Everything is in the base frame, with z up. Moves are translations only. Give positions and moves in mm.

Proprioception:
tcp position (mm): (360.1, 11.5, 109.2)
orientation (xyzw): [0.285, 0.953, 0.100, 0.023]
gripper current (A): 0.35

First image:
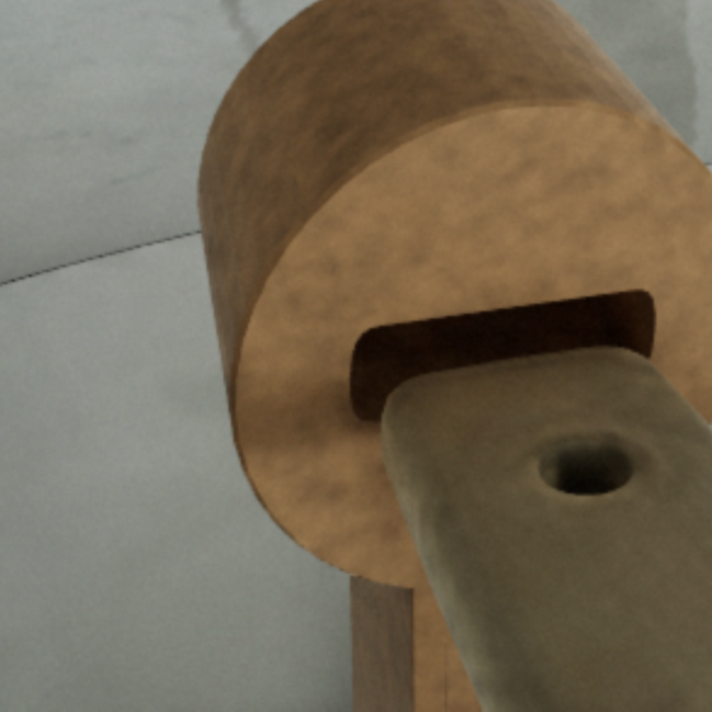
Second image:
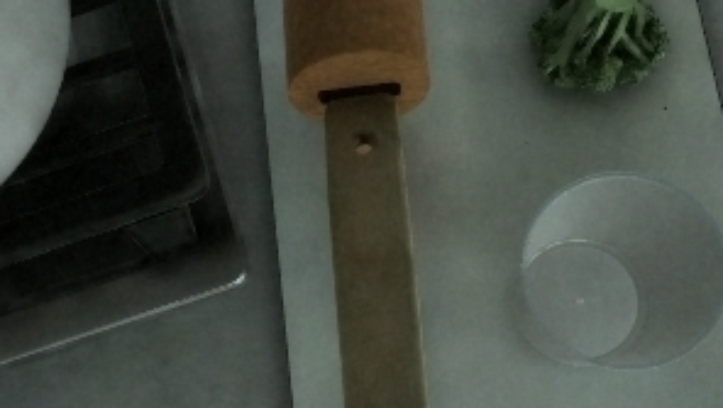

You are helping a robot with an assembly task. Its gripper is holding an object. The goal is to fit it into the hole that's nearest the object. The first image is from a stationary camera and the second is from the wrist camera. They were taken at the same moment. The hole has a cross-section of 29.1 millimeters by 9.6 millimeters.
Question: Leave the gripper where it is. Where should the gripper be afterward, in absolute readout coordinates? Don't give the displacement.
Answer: (360.1, 11.5, 109.2)
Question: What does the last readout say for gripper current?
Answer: 0.35 A
